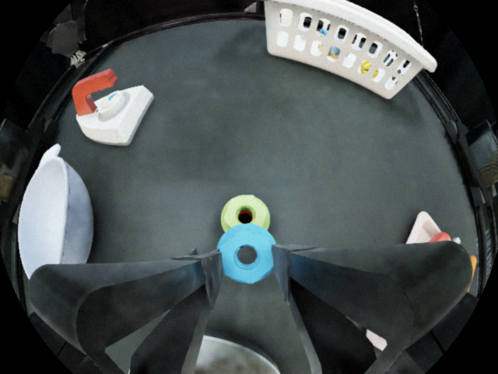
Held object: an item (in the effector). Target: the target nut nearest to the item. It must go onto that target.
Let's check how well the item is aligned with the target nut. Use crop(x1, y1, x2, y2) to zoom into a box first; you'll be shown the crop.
crop(130, 150, 350, 370)
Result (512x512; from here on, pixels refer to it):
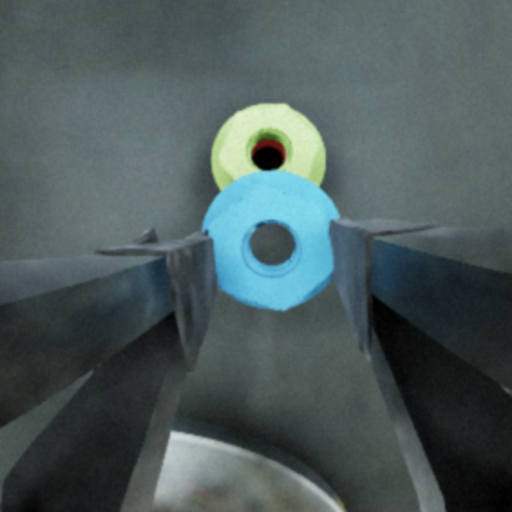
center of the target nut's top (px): (269,150)
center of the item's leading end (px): (272,240)
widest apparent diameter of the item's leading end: 141 px
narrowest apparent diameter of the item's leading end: 136 px
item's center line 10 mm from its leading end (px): (271,247)
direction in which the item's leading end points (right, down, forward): [0.01, 0.23, 0.97]
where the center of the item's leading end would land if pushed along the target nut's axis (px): (271,240)
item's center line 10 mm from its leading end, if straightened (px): (273,241)

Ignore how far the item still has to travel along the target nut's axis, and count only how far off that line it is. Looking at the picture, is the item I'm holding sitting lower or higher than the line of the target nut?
lower

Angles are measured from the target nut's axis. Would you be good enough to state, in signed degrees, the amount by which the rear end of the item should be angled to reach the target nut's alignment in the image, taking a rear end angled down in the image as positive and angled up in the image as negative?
-8°

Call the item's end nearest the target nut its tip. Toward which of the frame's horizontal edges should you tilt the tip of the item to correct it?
Toward the bottom edge

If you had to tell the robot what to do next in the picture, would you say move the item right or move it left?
I'd say move it left.

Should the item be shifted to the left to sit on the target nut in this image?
Yes
